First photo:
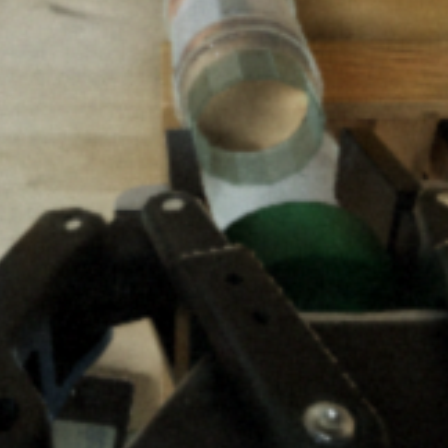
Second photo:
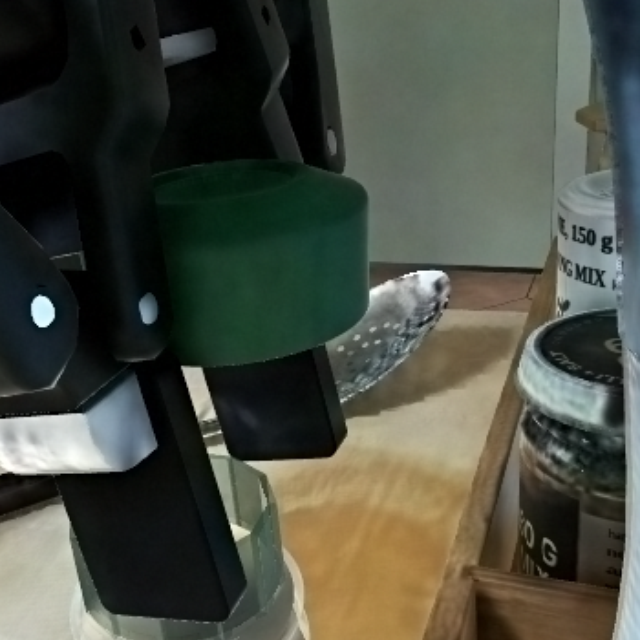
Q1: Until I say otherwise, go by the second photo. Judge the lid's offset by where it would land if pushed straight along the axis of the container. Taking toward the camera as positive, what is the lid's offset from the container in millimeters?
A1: 2.9 mm
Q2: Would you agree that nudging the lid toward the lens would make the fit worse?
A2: Yes
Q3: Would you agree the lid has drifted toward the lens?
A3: Yes
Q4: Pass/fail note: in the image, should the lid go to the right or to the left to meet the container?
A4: To the left
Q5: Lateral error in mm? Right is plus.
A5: 13.7 mm
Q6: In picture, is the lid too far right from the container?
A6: Yes
